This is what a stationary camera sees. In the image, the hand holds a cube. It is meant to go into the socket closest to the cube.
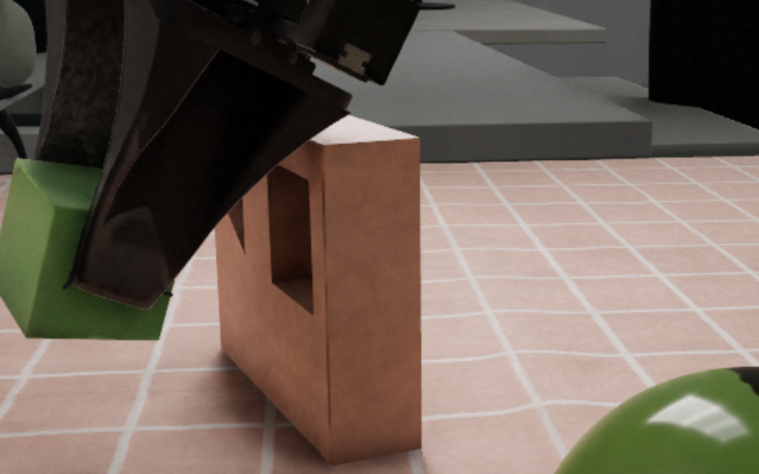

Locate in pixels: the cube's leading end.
(151, 254)
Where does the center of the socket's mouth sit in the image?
(289, 234)
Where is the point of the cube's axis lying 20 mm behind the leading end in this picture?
(77, 247)
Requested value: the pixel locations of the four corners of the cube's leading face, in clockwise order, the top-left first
(143, 172), (192, 219), (159, 341), (114, 286)
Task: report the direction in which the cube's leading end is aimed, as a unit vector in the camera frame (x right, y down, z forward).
[0.79, 0.08, 0.61]
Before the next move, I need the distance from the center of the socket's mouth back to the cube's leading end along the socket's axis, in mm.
35.6
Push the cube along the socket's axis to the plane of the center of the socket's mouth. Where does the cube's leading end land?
(280, 240)
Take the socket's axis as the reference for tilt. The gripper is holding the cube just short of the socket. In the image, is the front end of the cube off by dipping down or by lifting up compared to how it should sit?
down
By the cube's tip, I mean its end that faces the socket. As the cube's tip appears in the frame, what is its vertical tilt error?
Tip tilted down
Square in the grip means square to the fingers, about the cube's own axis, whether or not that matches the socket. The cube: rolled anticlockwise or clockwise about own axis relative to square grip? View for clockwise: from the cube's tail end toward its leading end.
Clockwise
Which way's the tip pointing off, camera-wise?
Away from the camera.
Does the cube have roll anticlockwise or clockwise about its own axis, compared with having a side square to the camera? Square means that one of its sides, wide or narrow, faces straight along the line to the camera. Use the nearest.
Clockwise
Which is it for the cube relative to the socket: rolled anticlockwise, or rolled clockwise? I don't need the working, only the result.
Clockwise
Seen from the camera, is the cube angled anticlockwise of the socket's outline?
No
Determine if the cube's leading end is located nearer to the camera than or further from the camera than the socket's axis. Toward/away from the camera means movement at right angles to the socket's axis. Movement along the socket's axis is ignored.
Further
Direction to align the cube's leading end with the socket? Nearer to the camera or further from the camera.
Nearer
